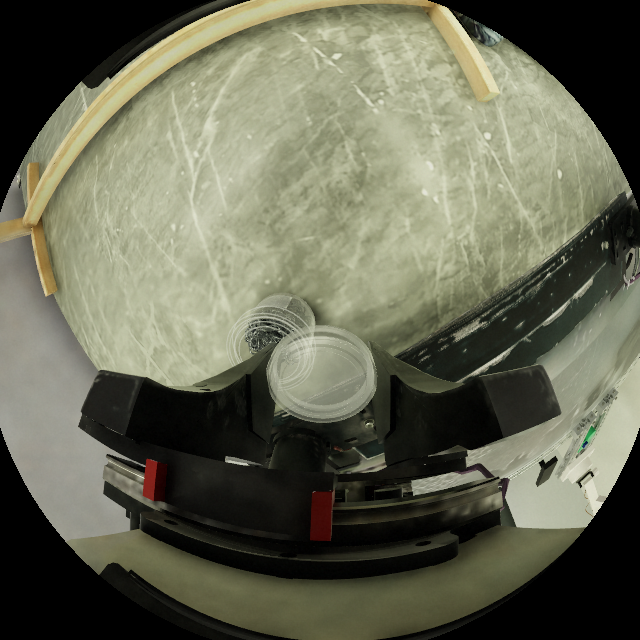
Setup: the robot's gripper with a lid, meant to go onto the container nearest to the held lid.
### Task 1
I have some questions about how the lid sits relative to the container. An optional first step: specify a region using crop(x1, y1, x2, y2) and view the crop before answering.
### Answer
crop(200, 220, 480, 500)
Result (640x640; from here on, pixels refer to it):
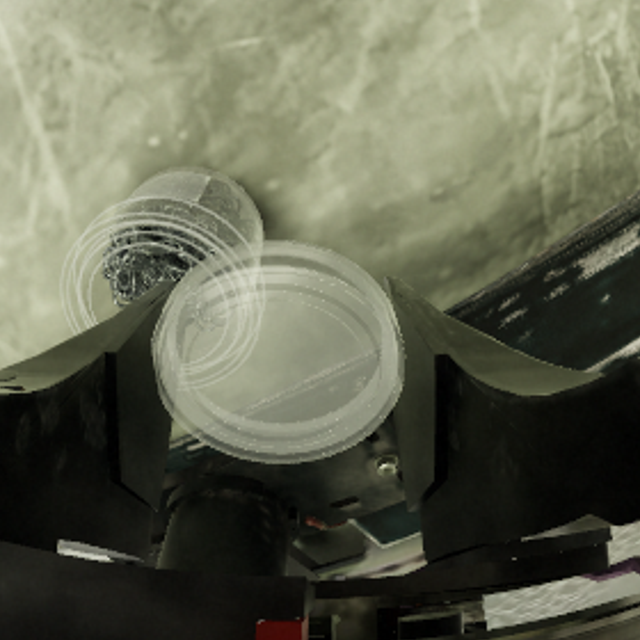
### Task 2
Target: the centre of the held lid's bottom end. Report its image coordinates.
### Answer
(278, 348)
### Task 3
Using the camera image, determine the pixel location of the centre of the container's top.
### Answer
(155, 310)
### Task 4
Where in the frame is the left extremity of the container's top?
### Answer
(75, 285)
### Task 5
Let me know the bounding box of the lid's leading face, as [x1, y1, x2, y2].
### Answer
[161, 238, 397, 432]
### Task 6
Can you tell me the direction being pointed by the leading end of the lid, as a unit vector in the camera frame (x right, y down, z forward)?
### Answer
[0.05, -0.39, 0.92]
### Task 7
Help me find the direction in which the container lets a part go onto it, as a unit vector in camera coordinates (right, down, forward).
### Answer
[0.06, -0.40, 0.92]
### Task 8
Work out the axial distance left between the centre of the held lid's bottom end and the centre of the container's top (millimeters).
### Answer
16.7 mm
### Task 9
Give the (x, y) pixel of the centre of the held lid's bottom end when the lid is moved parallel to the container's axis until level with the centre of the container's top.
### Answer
(281, 311)
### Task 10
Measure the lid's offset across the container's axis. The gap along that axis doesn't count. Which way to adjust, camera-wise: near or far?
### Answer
Far.
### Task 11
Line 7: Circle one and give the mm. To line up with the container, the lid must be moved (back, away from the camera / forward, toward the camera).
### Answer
Back, away from the camera, 11.1 mm
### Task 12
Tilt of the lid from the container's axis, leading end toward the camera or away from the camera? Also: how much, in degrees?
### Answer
0 degrees
